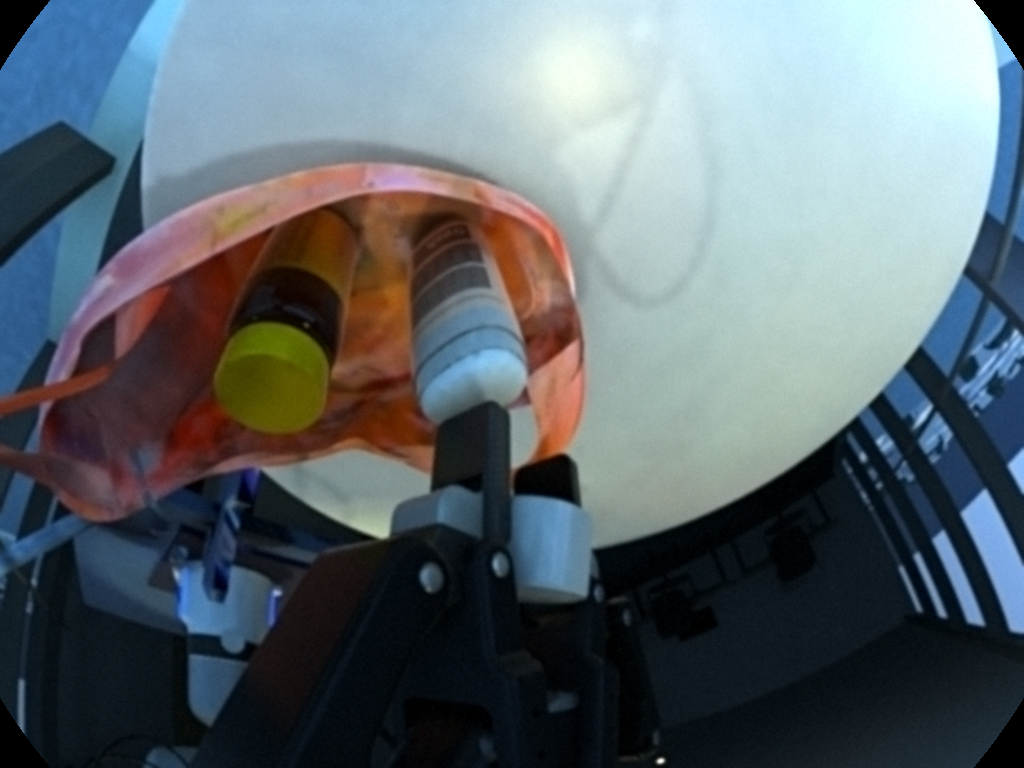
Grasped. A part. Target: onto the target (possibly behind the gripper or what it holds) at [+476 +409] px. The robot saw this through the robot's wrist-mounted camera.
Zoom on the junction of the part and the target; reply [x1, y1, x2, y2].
[340, 320, 650, 630]
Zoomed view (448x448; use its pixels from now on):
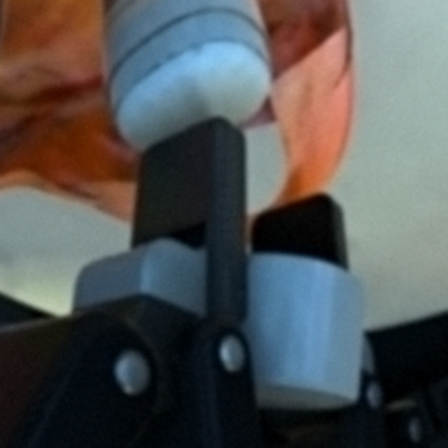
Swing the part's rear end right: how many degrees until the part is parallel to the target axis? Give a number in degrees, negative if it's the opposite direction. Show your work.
Leading end at (249, 287)
10 mm back along its center line: (241, 338)
If it were straight, that would be at (260, 335)
The difference has a component of 18.4 px left
At about 5.55 px/mm, that's 18.4 / 5.55 = 3.3 mm
Its rear end leans asin(3.3 / 10) = 19° that way, so its leading end points right
Final answer: 19
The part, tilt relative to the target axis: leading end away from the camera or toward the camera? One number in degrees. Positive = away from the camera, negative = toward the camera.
-6
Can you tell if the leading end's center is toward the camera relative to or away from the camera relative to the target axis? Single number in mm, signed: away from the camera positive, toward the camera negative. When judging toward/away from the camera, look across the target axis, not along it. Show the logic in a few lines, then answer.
Leading end at (249, 287), target at (197, 129)
Gap along the axis ≈ 40.7 mm
Pushed straight on, it lands at (212, 123)
Its miss has a component of 3.6 px toward the camera
Scale that way ≈ 2.79 px/mm
Offset = 3.6 / 2.79 = 1.3 mm
Final answer: -1.3
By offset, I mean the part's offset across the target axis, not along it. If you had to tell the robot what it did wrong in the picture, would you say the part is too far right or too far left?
I'd say it's too far right.
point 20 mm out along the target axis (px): (212, 203)
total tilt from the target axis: 20°
